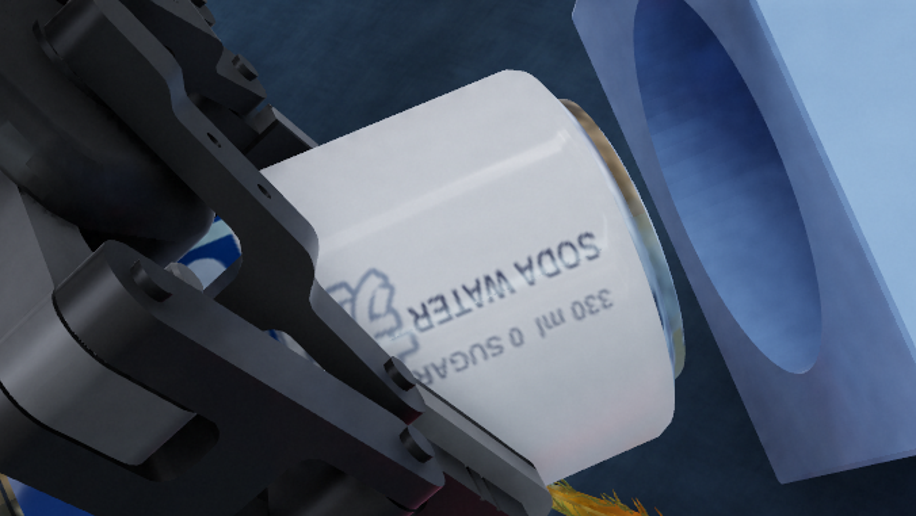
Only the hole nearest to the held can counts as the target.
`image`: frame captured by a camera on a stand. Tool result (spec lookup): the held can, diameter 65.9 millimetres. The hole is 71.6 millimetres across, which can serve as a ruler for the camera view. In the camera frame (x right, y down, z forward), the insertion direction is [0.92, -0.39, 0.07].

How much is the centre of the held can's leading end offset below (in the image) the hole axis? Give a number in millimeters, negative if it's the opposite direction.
+1.8
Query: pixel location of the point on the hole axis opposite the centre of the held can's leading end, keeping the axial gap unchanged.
(604,233)
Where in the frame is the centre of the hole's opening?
(721,184)
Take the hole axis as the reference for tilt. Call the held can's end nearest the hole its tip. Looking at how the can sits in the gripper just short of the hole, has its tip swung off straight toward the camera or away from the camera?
Its tip has swung 2° away from the camera.
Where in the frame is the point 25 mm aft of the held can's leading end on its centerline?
(483,296)
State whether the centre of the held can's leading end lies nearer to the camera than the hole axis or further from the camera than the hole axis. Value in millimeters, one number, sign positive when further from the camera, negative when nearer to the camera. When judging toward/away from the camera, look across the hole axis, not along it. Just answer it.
-10.3
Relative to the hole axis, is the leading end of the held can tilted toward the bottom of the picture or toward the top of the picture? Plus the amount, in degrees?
0°
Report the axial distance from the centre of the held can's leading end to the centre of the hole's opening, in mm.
22.5
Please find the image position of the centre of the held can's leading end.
(619,238)
